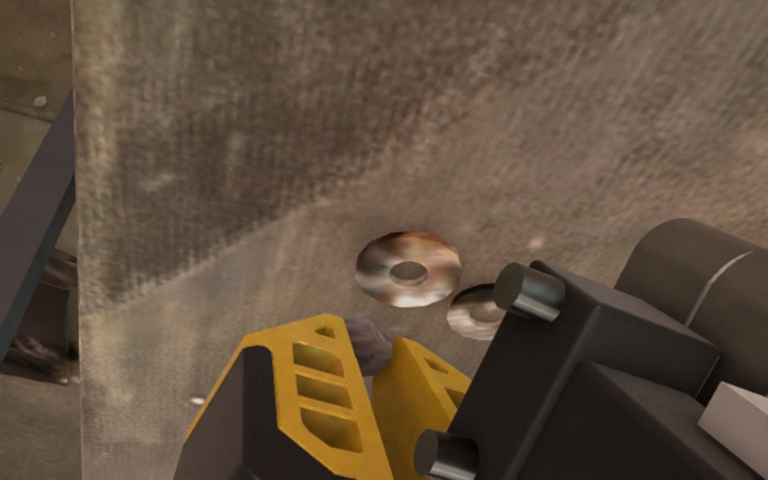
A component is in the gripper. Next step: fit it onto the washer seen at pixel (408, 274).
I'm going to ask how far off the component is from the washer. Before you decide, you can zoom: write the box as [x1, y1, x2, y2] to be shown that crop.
[150, 110, 510, 470]
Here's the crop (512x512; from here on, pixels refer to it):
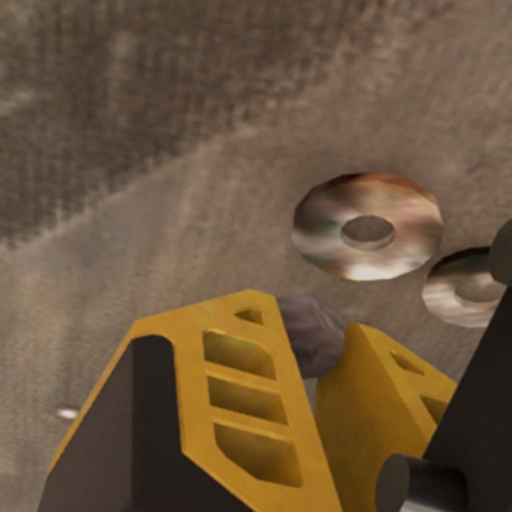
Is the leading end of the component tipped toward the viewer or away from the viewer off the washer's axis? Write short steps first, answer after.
If it were straight, the component would be seen about 56° from end-on
It's seen about 51° from end-on
Its tail end leans 56 - 51 = 5° toward the viewer, so its leading end points away from the viewer
So: Away
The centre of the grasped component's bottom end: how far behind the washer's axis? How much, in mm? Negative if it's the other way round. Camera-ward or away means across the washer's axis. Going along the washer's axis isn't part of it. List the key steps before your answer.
Leading end at [294, 323], washer at [367, 233]
Gap along the axis ≈ 21.0 mm
Pushed straight on, it lands at [296, 232]
Its miss has a component of 1.3 px toward the viewer
Scale that way ≈ 3.31 px/mm
Offset = 1.3 / 3.31 = 0.4 mm
So: -0.4
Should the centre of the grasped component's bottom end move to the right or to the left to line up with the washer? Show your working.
Leading end at [294, 323], washer at [367, 233]
Gap along the axis ≈ 21.0 mm
Pushed straight on, it lands at [296, 232]
Its miss has a component of 70.9 px to the left
Scale that way ≈ 5.17 px/mm
Offset = 70.9 / 5.17 = 13.7 mm
So: Right
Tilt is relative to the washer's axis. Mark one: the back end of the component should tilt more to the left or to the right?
left
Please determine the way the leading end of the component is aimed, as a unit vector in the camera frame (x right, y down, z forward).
[-0.05, -0.68, 0.74]
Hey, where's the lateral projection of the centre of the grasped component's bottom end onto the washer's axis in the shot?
[371, 324]
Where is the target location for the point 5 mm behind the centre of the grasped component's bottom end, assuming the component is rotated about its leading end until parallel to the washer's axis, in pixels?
[293, 347]
